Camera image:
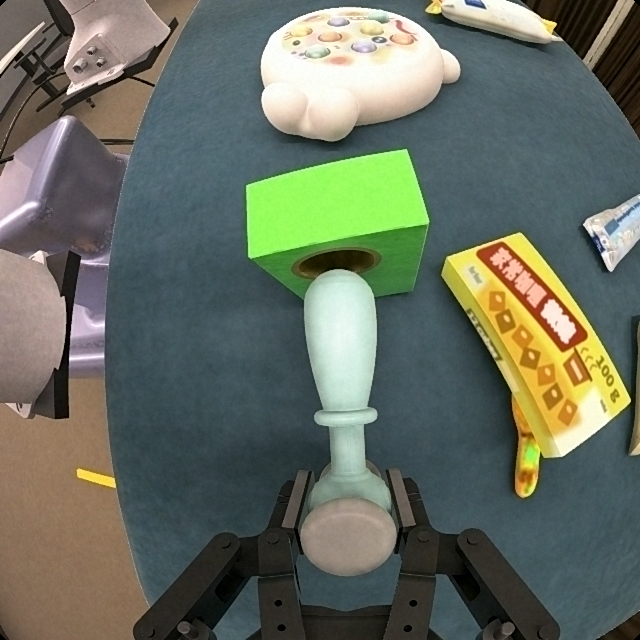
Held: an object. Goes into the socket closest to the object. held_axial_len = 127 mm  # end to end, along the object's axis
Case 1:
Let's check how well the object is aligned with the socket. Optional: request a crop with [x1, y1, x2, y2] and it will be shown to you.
[170, 180, 540, 550]
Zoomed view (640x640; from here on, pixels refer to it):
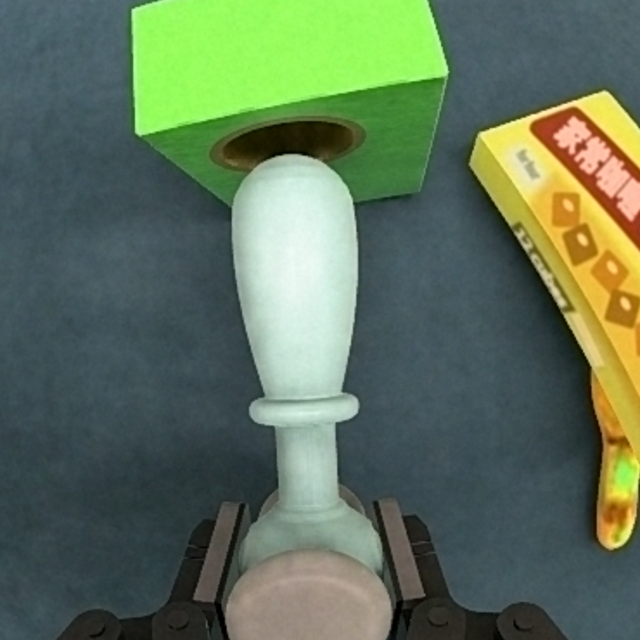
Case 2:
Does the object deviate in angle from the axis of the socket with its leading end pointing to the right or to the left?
right
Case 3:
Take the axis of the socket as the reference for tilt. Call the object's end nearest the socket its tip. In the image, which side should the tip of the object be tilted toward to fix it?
Left
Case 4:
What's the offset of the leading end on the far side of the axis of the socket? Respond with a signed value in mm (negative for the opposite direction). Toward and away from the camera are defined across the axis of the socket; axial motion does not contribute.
0
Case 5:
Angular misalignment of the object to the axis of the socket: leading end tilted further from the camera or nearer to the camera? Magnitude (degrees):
1 degree further
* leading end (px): (289, 157)
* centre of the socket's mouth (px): (288, 147)
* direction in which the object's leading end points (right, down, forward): [-0.05, -0.98, 0.20]
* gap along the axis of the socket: 3 mm
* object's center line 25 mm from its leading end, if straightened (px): (301, 248)
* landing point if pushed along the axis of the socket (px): (287, 147)
